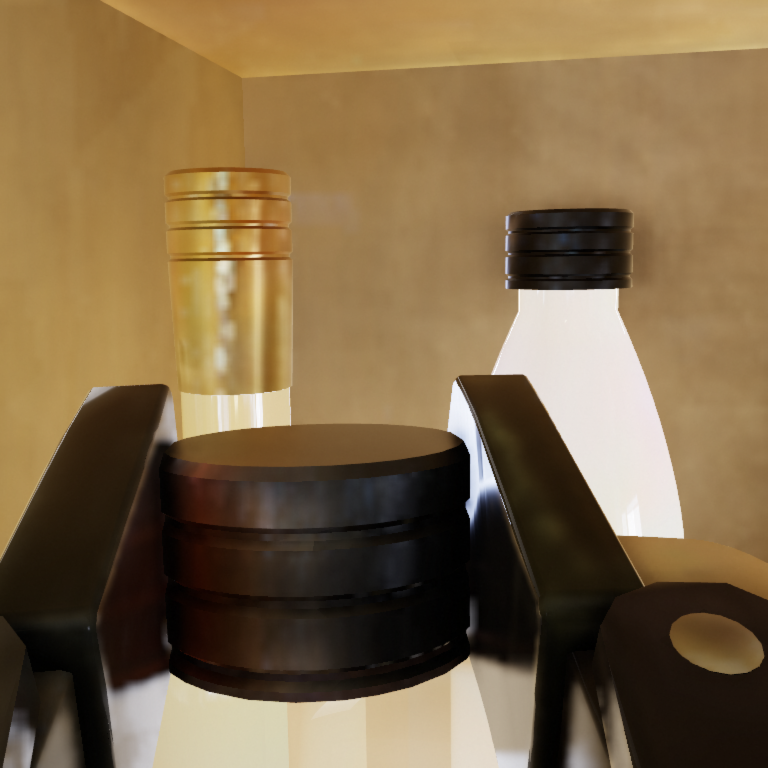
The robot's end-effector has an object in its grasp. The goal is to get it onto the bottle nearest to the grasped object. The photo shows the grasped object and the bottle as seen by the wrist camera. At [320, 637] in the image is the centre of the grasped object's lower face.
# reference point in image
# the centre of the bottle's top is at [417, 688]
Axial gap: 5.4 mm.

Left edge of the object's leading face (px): [164, 642]
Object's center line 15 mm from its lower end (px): [316, 482]
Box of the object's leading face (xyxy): [160, 590, 476, 705]
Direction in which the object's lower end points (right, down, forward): [0.02, 1.00, 0.08]

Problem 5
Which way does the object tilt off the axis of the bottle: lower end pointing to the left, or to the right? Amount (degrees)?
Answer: 0°

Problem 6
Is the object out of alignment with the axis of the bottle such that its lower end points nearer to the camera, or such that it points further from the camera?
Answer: Nearer

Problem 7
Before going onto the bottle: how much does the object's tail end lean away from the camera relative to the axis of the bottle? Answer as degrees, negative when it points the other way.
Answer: 4

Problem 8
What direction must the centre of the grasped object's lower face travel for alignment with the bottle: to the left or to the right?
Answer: Right
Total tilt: 4°
